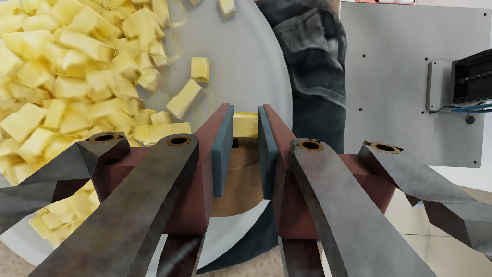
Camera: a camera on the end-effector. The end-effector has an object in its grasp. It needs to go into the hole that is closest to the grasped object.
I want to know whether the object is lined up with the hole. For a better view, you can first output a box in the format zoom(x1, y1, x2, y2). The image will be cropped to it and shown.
zoom(170, 70, 310, 210)
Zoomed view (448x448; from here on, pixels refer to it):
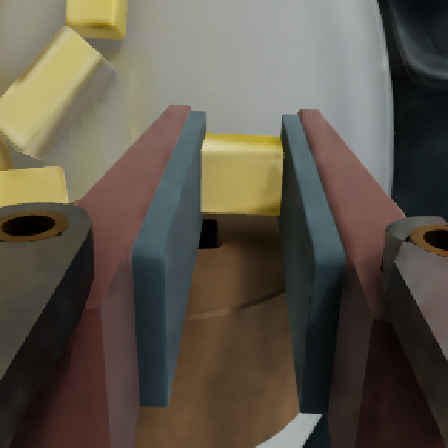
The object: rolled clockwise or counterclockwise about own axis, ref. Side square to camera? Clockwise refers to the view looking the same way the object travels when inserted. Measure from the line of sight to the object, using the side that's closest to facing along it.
counterclockwise
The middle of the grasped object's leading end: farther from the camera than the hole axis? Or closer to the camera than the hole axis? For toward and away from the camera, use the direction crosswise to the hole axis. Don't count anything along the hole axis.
closer
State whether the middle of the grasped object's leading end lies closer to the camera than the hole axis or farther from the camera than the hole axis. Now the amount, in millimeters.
4.8 mm closer
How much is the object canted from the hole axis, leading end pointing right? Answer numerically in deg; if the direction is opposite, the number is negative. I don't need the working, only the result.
-5
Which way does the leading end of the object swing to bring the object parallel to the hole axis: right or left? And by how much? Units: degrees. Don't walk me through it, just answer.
5° right
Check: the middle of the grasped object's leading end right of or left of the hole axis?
right
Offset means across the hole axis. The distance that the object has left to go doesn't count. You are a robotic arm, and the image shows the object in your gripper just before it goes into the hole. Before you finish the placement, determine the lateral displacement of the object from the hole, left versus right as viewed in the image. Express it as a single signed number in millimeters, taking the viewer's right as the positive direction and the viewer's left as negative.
+13.6 mm
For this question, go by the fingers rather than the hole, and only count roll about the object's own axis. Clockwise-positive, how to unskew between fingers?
+7°
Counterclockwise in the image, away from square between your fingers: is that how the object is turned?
Yes
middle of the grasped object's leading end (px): (235, 202)
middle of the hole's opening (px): (166, 235)
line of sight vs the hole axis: 66°
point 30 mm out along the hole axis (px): (157, 84)
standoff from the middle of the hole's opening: 8.4 mm
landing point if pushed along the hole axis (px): (235, 242)
